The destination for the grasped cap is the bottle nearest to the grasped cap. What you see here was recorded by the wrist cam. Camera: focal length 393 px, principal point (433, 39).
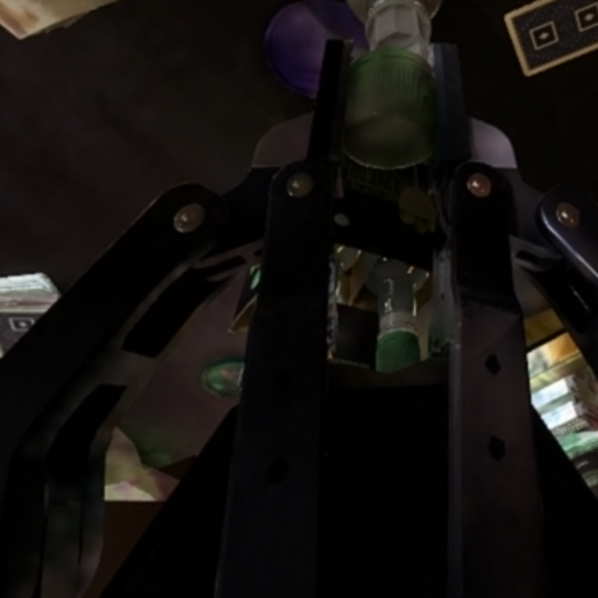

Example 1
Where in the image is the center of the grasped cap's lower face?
(391, 78)

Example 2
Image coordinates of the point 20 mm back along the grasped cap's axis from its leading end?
(390, 135)

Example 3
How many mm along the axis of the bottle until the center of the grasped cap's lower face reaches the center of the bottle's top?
12.9 mm

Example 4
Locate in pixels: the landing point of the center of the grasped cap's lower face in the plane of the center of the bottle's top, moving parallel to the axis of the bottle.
(390, 56)

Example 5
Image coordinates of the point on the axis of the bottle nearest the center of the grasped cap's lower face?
(402, 77)

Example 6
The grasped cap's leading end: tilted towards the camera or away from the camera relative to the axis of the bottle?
towards

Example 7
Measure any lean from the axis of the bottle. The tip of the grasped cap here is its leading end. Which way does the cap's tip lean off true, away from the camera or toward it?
Toward

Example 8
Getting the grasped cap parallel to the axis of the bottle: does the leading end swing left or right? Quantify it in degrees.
left, 2°
